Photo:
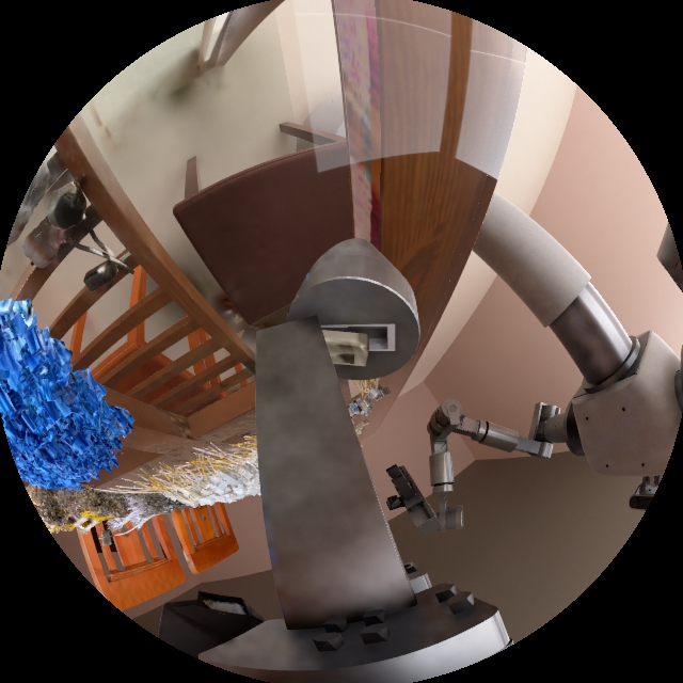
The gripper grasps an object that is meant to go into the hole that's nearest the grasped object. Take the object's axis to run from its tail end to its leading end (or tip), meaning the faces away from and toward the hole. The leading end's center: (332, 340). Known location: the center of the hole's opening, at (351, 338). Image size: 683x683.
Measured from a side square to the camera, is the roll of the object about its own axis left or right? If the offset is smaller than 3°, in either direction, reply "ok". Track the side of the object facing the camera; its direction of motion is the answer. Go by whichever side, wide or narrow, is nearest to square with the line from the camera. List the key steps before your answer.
Across its leading end, its midline runs from (298, 337) to (367, 343)
Square to the camera, that would run from (298, 336) to (366, 345)
So it's rolled about 4° left
=> Left
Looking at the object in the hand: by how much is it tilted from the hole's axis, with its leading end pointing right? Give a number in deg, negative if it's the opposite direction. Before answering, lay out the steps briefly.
Leading end at (332, 340)
10 mm back along its center line: (330, 359)
If it were straight, that would be at (328, 358)
The difference has a component of 2.0 px right
At about 2.67 px/mm, that's 2.0 / 2.67 = 0.7 mm
Its tail end leans asin(0.7 / 10) = 4° that way, so its leading end points left
=> -4
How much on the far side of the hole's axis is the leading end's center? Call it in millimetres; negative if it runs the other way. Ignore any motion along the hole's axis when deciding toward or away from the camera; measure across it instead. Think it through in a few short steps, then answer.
Leading end at (332, 340), hole at (351, 338)
Gap along the axis ≈ 1.4 mm
Pushed straight in, it lands at (333, 338)
Its miss has a component of 3.8 px away from the camera
Scale that way ≈ 1.8 px/mm
Offset = 3.8 / 1.8 = 2.1 mm
=> 2.1
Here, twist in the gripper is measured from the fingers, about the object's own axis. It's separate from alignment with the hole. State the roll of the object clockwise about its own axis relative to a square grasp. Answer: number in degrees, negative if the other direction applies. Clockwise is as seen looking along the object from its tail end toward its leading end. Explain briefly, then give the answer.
Across its leading end, its midline runs from (298, 337) to (367, 343)
Square in the fingers, that would run from (299, 341) to (367, 339)
So it's rolled about 10° clockwise
=> 10
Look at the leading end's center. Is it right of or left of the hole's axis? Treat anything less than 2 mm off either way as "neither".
Left
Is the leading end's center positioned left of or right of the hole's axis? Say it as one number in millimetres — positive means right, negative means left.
-7.1
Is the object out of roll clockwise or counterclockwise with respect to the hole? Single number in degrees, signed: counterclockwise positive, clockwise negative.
-11
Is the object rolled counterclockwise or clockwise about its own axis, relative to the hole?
Clockwise
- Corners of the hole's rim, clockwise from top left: (313, 327), (387, 326), (387, 349), (319, 349)
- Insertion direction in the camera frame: [0.15, -0.68, 0.72]
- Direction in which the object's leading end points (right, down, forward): [0.07, -0.69, 0.72]
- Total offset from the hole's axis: 7.4 mm
